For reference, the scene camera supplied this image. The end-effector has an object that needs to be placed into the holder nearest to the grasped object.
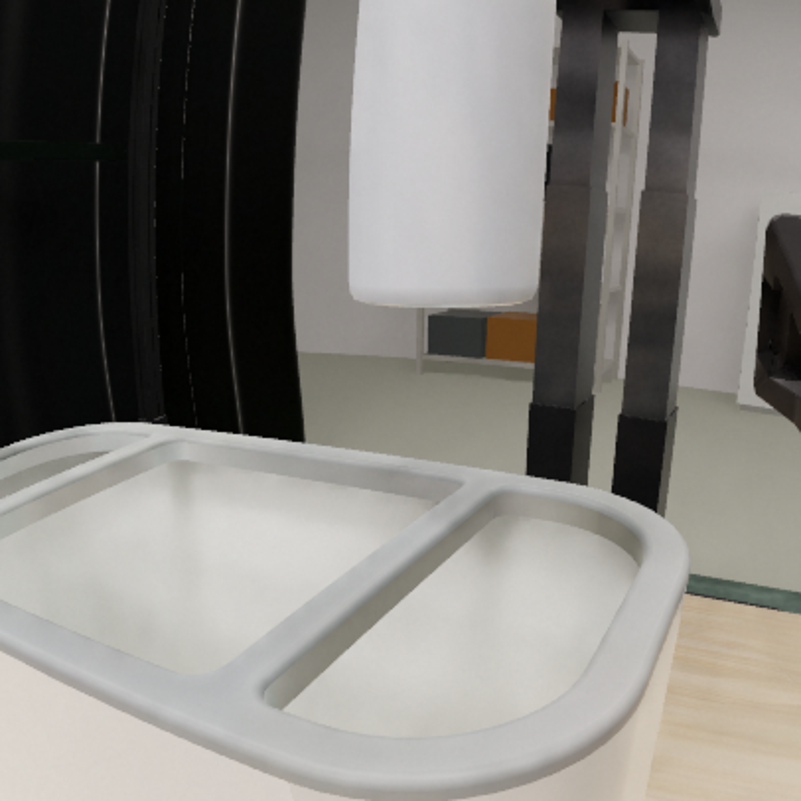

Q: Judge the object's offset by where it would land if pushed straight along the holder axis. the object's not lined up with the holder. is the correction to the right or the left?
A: to the right
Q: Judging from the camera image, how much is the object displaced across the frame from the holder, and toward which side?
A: 9 mm toward the left
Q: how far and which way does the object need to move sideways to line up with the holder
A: 9 mm right
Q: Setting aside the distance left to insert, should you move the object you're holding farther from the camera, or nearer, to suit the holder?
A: Nearer
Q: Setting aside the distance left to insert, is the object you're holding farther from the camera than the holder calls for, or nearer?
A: Farther
